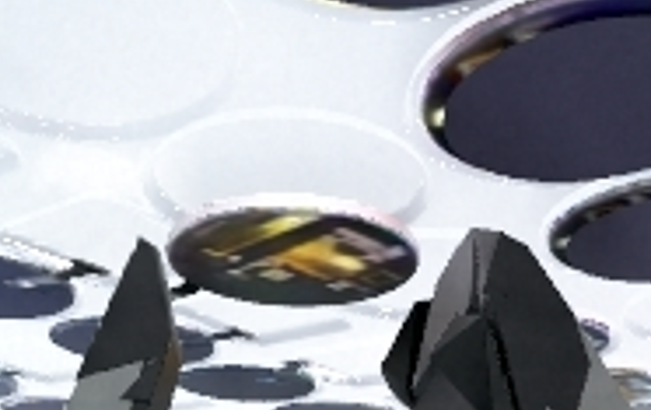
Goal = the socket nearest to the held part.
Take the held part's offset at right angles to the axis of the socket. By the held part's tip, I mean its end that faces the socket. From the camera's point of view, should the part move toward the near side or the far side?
Toward the near side.
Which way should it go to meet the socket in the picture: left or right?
Left
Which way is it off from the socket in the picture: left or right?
Right
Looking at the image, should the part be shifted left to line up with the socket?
Yes
